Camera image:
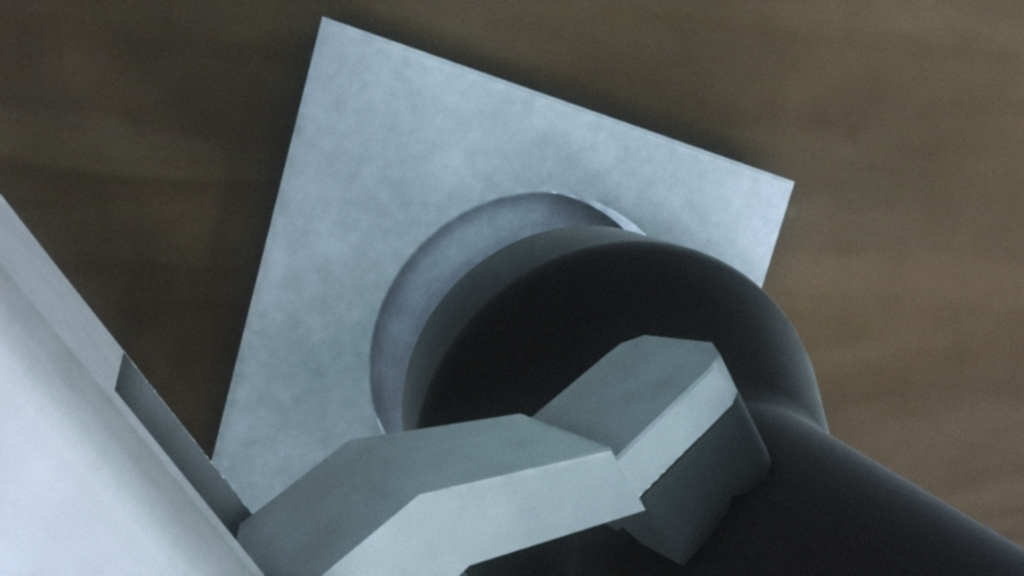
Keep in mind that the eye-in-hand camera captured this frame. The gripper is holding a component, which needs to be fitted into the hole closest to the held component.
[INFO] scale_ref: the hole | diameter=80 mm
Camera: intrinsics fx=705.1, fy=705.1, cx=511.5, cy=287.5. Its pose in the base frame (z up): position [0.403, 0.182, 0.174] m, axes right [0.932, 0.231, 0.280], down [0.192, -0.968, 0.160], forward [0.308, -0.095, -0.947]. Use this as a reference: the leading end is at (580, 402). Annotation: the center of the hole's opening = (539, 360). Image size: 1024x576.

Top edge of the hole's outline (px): (540, 191)
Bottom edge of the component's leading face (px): (576, 563)
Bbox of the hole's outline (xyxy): [368, 191, 687, 517]
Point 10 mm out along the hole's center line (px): (553, 372)
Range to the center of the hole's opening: 16.9 cm
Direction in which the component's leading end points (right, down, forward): [-0.22, -0.19, 0.96]
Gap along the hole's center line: 13.7 mm
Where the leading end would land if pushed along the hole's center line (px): (559, 384)
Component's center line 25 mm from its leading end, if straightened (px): (629, 443)

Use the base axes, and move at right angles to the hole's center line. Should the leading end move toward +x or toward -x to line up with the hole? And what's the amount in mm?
-x, 6.6 mm

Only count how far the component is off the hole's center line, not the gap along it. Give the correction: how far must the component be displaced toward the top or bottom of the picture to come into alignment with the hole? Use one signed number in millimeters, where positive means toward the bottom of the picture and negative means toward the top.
-6.3 mm

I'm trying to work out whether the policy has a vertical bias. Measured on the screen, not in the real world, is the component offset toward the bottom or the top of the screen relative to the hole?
Bottom

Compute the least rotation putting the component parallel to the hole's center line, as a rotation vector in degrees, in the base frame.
[-2, 3, 0]

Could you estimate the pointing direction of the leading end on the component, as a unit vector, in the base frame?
[0.05, 0.04, -1.00]

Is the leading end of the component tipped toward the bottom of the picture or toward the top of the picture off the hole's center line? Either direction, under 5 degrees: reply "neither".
neither

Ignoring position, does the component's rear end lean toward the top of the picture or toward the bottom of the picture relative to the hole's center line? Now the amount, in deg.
Down, 1.4 degrees

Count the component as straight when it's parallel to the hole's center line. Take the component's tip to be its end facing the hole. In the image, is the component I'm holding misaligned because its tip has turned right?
Yes

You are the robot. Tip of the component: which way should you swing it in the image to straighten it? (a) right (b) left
b

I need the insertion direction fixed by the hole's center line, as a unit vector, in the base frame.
[0.00, 0.00, -1.00]

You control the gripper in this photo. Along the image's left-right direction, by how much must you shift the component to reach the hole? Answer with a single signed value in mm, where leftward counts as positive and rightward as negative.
+5.2 mm
